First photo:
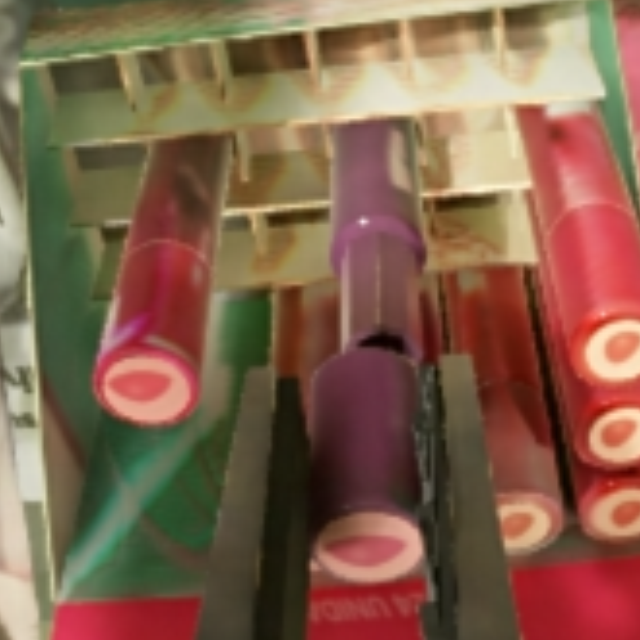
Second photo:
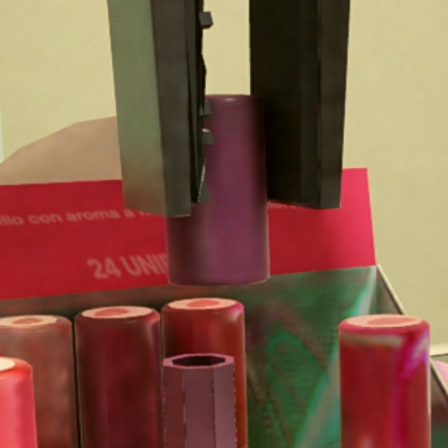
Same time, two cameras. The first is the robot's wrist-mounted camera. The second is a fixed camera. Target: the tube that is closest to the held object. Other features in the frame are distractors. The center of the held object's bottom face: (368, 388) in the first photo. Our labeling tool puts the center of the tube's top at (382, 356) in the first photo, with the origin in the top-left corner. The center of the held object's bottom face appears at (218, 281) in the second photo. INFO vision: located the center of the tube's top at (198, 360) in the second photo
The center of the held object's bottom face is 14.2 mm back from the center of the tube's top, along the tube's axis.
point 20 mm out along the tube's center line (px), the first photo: (385, 443)
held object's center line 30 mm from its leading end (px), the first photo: (369, 546)
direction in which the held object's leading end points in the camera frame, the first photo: [0.01, -0.58, 0.82]
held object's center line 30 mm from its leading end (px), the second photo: (211, 98)
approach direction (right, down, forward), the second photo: [0.02, 0.98, 0.19]
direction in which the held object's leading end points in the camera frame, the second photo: [0.03, 0.99, 0.14]
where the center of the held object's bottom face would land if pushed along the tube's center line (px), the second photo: (221, 365)
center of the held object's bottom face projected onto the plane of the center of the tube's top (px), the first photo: (367, 328)

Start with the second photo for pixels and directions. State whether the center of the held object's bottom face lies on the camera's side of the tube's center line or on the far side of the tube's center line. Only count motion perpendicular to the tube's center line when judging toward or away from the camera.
camera's side

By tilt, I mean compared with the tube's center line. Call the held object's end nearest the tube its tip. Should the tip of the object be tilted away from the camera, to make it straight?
Yes

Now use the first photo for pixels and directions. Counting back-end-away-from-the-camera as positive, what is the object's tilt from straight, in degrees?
2 degrees

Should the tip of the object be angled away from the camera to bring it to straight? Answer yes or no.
yes
